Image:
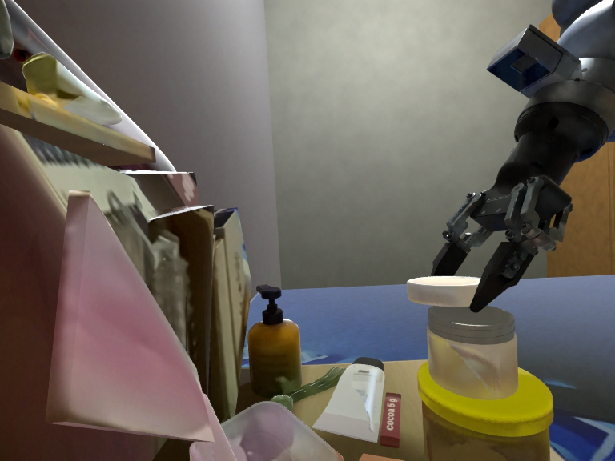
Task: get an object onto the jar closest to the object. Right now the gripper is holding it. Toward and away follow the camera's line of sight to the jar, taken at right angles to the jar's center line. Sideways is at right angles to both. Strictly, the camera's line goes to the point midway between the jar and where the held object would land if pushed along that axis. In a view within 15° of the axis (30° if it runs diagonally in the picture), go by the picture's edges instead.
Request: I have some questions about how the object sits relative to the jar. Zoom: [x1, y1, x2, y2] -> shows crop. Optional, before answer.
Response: [350, 220, 570, 440]
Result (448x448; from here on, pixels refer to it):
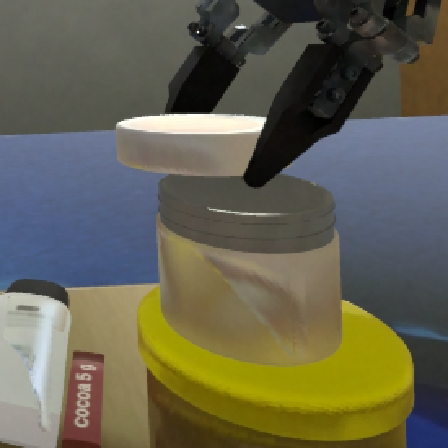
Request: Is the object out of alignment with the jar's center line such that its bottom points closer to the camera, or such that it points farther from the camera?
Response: Closer
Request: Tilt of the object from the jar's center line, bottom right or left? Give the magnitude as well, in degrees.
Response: 2 degrees right
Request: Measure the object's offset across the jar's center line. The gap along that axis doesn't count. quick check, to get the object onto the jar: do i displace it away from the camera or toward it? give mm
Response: toward the camera, 17.3 mm
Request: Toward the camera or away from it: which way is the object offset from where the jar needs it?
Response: Away
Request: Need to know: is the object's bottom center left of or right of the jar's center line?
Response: Left
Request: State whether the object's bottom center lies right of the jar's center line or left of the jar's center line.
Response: Left
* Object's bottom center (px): [200, 159]
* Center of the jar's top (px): [240, 188]
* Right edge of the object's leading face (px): [292, 162]
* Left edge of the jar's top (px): [157, 183]
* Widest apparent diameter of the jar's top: 175 px
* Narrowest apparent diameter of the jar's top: 45 px
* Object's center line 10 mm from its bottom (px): [198, 136]
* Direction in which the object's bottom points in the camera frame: [0.05, 1.00, -0.04]
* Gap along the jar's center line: 6.5 mm
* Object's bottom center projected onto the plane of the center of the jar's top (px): [201, 174]
